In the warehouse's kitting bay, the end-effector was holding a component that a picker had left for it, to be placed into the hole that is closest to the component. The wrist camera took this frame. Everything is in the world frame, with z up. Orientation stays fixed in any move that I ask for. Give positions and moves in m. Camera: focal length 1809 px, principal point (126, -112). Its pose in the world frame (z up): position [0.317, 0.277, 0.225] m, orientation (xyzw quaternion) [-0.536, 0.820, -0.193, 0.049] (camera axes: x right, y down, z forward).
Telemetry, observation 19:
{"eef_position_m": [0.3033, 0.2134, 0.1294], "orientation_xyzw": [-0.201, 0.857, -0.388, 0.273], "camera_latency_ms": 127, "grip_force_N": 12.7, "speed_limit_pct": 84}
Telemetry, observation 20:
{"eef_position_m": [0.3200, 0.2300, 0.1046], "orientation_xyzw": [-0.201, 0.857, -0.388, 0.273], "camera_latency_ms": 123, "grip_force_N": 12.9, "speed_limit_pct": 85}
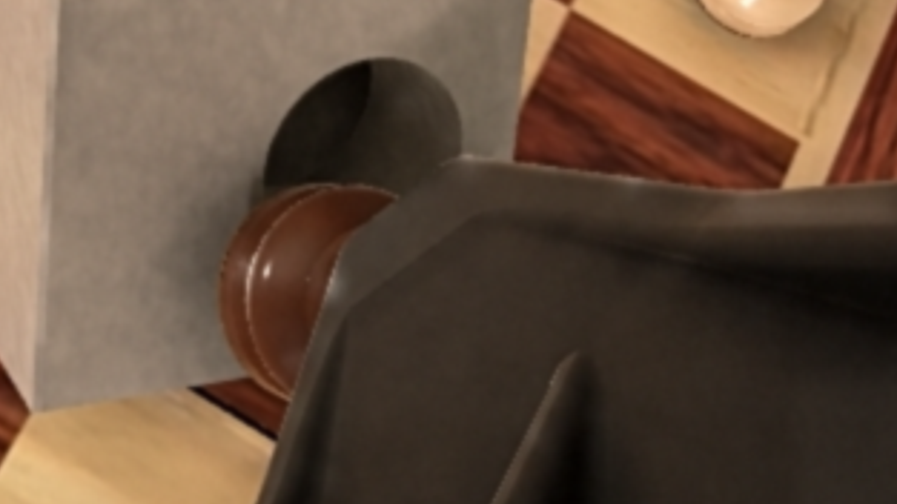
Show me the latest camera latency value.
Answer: 123 ms
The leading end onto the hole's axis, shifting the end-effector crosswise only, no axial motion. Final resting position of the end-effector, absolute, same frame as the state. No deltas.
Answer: [0.3238, 0.2209, 0.1078]
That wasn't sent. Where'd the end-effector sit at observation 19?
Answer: [0.3033, 0.2134, 0.1294]
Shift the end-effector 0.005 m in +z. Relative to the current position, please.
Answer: [0.0000, 0.0000, 0.0050]
